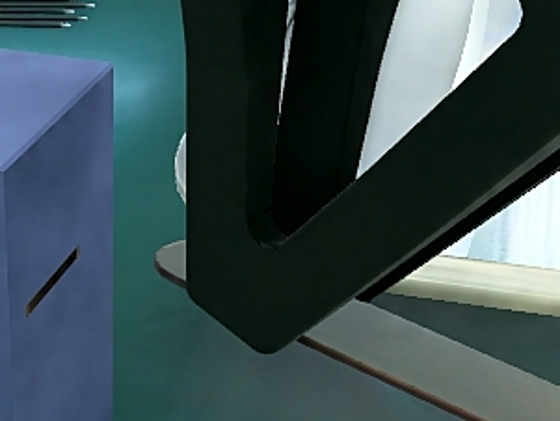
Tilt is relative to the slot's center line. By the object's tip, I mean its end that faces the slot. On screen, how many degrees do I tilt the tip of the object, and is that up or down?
12.9°, down
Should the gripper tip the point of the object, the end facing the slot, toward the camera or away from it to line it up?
Toward the camera
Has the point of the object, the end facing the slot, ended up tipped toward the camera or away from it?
Away from it
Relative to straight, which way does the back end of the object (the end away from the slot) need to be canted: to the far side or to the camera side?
Far side
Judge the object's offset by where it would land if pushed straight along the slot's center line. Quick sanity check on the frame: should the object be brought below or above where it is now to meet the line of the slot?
Below
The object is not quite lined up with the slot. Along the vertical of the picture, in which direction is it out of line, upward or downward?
Upward
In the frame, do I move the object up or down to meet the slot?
down
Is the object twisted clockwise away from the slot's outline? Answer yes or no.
Yes
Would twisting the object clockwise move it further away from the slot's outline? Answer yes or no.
Yes
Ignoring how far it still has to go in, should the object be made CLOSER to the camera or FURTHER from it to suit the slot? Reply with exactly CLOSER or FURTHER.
FURTHER
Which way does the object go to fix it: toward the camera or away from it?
Away from the camera, 2.4 mm.
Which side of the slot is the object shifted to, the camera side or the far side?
The camera side, 2.4 mm.
